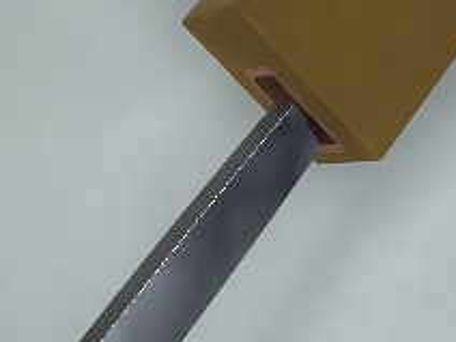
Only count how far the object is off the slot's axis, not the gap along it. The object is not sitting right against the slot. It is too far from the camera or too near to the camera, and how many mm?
Too near to the camera, by 10.3 mm.
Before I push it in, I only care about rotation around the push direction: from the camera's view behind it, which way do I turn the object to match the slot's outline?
Counterclockwise
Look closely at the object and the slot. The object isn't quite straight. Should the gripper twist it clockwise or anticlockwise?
anticlockwise
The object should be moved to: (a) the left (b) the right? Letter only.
a
